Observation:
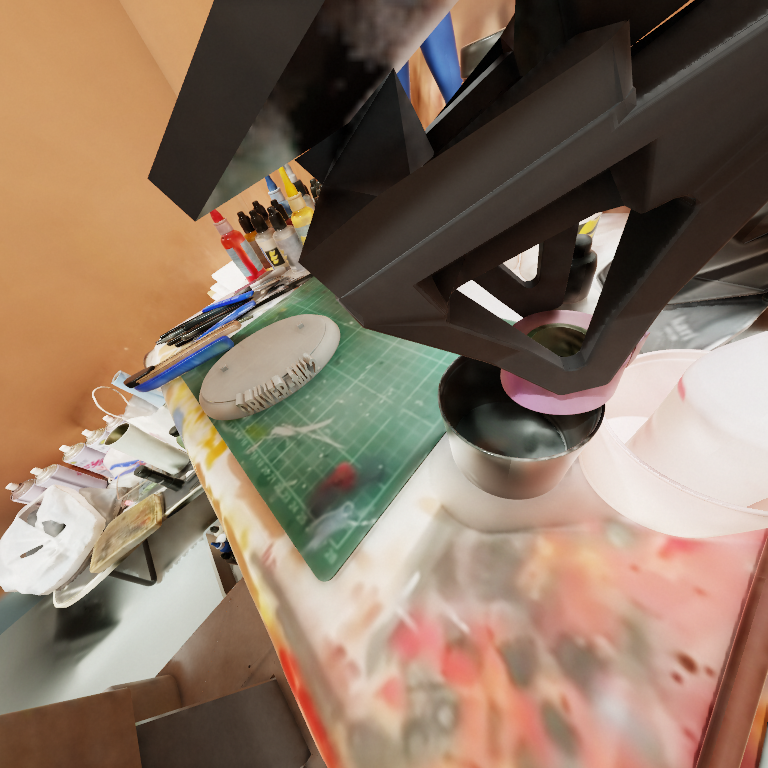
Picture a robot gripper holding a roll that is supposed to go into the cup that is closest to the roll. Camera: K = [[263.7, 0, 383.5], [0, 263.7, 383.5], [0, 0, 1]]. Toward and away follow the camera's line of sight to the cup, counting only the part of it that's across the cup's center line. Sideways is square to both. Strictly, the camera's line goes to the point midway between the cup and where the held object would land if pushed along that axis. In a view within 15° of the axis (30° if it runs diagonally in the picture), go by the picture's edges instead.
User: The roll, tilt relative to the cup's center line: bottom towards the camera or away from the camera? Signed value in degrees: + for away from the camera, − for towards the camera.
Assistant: -1

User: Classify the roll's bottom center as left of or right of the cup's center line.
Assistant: Right

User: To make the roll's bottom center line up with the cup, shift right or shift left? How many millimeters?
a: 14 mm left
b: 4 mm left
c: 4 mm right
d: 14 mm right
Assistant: a

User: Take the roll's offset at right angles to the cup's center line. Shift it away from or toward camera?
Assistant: Toward
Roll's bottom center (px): [552, 374]
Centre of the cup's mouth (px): [512, 390]
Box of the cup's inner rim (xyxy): [440, 341, 602, 458]
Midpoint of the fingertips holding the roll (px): [559, 344]
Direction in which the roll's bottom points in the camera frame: [0.30, 0.64, 0.71]
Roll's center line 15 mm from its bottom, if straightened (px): [560, 349]
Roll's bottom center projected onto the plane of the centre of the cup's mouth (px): [552, 377]
